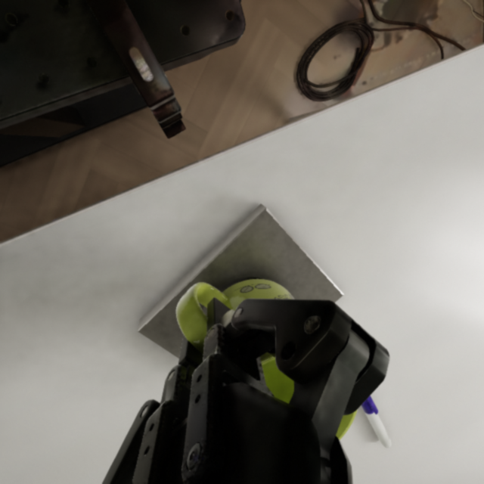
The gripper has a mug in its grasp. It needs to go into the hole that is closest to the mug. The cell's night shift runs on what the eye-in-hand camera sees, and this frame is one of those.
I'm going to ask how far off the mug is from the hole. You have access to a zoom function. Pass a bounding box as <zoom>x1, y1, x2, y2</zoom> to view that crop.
<zoom>160, 180, 400, 420</zoom>
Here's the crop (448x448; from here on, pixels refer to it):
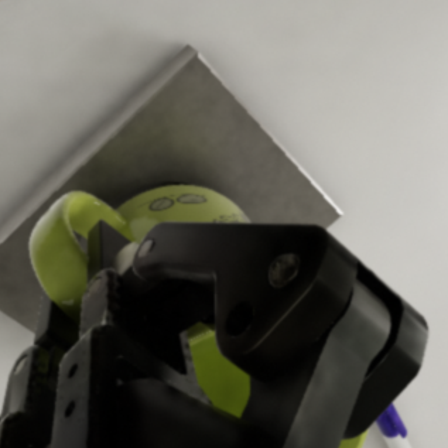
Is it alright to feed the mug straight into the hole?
Not yet. Tilt the mug's back end 3° away from the camera, pivoting on its leading end. Shift the mug 4.9 mm left and 8.7 mm away from the camera. Then guide it straight in.
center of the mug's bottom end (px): x=173, y=265
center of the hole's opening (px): x=159, y=255
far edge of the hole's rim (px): x=182, y=315
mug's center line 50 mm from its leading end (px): x=201, y=337
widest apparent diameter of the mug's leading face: 175 px
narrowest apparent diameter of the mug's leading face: 149 px
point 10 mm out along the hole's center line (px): x=163, y=267
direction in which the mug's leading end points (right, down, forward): [-0.18, -0.28, 0.94]
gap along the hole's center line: 22.5 mm
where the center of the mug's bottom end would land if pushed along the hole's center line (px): x=162, y=239
